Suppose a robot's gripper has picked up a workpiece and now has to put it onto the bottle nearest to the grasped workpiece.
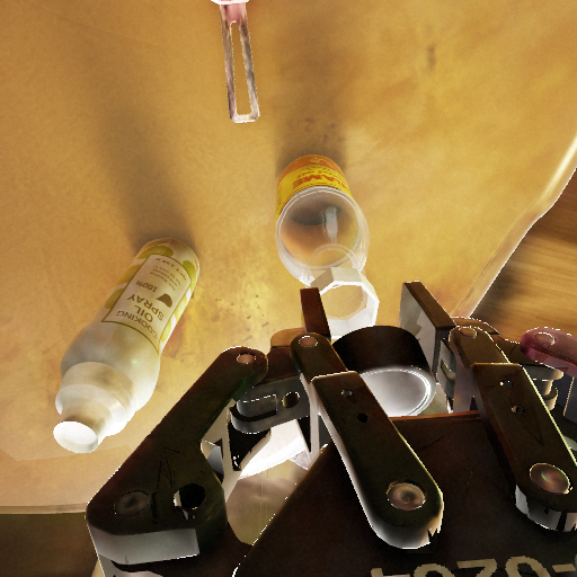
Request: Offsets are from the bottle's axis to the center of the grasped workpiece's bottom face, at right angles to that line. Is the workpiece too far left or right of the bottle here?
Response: right
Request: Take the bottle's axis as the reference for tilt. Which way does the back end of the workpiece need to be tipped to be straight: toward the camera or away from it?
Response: The back end needs to be tipped toward the camera.
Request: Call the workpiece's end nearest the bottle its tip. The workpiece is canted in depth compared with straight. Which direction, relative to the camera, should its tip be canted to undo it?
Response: Away from the camera
